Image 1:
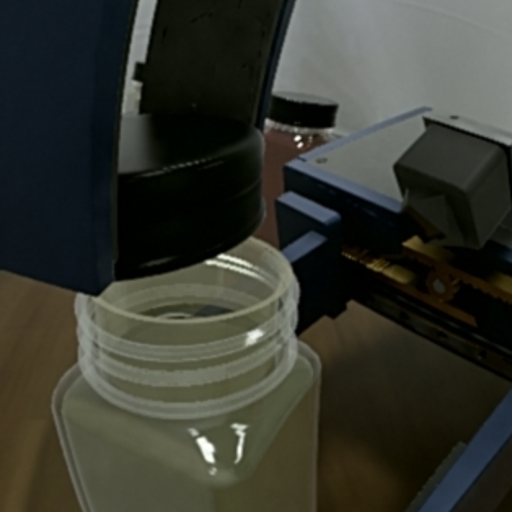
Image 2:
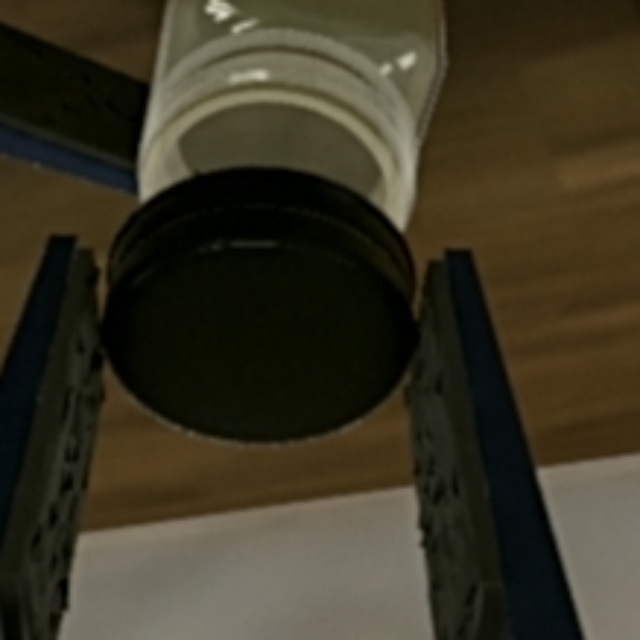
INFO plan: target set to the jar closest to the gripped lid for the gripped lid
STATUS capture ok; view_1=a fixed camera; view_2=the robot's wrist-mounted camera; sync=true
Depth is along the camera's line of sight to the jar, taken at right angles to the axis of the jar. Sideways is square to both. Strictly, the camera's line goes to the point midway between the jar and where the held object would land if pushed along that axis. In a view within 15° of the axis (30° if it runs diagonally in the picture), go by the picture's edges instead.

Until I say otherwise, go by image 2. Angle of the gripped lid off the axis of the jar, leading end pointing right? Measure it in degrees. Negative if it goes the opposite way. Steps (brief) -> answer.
Leading end at (262, 282)
10 mm back along its center line: (259, 337)
If it were straight, that would be at (254, 332)
The difference has a component of 5.7 px right
At about 7.84 px/mm, that's 5.7 / 7.84 = 0.7 mm
Its tail end leans asin(0.7 / 10) = 4° that way, so its leading end points left
Final answer: -4

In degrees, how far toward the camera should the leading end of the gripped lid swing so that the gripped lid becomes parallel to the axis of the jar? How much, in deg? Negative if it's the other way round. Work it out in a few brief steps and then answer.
Leading end at (262, 282)
10 mm back along its center line: (259, 337)
If it were straight, that would be at (254, 332)
The difference has a component of 4.7 px away from the camera
At about 5.78 px/mm, that's 4.7 / 5.78 = 0.8 mm
Its tail end leans asin(0.8 / 10) = 5° that way, so its leading end points toward the camera
Final answer: -5

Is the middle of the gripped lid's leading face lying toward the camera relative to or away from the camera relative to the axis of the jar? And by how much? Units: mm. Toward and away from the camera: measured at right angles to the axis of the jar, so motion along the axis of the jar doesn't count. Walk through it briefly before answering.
Image 2: leading end at (262, 282), jar at (272, 205)
Image 1: leading end at (142, 221), jar at (186, 266)
Let g be the gap along the axis, d the offset away from image 2's camera, and s the offset to the right in image 2
s ≈ 0.2 mm
In image 2 it looks 10.5 mm out along the axis: 0.59 g + 0.81 d = 10.5
In image 1 it looks 6.7 mm out along the axis: 0.92 g + 0.21 d - 0.34 s = 6.7
Solving: g = 5.3 mm, d = 9.1 mm
Final answer: away, 9.1 mm
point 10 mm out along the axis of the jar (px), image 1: (190, 201)
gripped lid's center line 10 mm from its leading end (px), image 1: (140, 156)
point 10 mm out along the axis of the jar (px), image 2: (265, 251)
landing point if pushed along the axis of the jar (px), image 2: (265, 257)
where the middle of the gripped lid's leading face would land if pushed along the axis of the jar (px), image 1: (142, 254)
